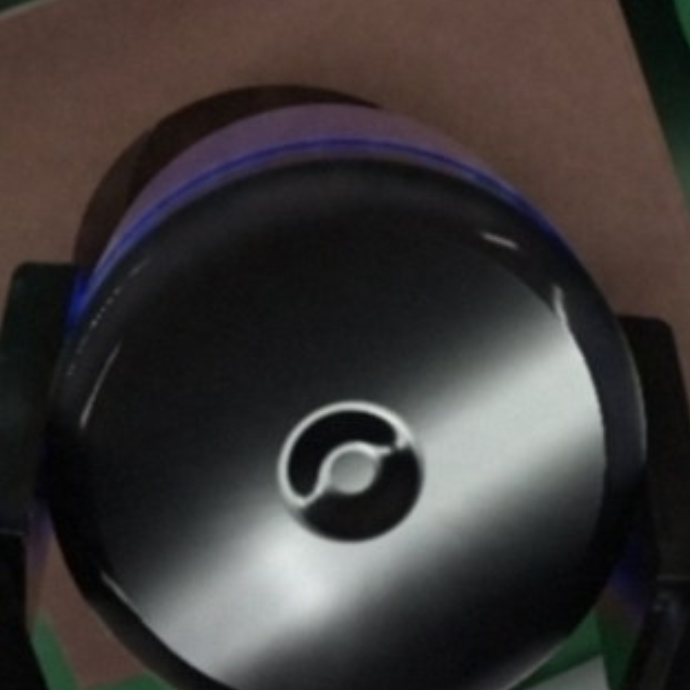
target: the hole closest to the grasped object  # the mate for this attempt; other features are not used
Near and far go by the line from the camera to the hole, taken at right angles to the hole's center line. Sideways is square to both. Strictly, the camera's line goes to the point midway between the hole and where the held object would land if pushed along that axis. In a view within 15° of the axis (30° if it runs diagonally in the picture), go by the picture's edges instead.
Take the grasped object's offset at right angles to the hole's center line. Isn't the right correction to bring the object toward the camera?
No
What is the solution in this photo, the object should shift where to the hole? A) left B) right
A
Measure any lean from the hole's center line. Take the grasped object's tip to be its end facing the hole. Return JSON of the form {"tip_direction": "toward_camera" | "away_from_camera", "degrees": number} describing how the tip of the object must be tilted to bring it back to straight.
{"tip_direction": "toward_camera", "degrees": 8.3}
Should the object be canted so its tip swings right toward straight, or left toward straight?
Right
